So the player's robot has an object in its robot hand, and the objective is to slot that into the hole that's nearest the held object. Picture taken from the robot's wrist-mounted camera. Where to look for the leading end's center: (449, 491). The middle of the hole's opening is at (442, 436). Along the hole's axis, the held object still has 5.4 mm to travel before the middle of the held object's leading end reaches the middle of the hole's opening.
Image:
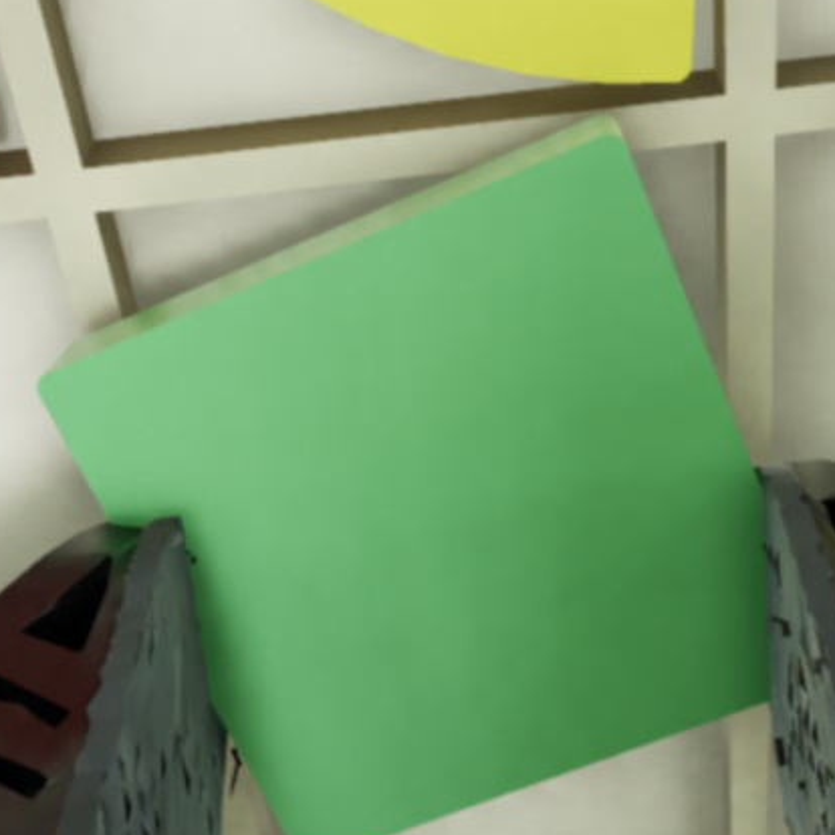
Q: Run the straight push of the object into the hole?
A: No. Swing the object's rear end 2.5° right and 13.2° away from the camera, pivoting on its leading end. Turn it 17.5° clockwise, as seen from its rear end. Then push it straight in.
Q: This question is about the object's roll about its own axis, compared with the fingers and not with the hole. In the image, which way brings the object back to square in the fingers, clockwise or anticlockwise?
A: clockwise
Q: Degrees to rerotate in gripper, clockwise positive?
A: +18.1°
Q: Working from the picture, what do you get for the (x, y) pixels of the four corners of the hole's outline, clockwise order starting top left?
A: (90, 208), (728, 137), (732, 624), (214, 674)
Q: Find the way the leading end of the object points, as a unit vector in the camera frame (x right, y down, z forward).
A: [0.02, -0.37, 0.93]
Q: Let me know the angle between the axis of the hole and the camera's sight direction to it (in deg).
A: 33.7
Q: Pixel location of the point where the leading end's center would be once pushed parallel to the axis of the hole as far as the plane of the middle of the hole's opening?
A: (447, 426)
